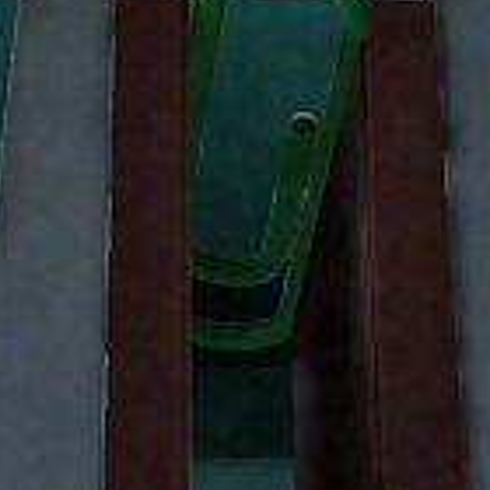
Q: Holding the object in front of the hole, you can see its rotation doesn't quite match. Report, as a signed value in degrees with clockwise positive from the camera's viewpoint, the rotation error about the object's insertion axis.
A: +12 degrees

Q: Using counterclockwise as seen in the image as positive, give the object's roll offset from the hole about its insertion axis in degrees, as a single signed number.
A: -12

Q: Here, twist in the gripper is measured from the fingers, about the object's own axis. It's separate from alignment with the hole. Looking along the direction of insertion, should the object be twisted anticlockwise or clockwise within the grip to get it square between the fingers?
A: anticlockwise

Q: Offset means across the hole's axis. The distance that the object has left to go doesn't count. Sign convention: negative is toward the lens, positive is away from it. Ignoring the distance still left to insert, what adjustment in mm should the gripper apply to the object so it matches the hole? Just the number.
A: 1.7

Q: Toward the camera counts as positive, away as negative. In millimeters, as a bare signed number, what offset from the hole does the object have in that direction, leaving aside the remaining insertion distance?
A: 1.7
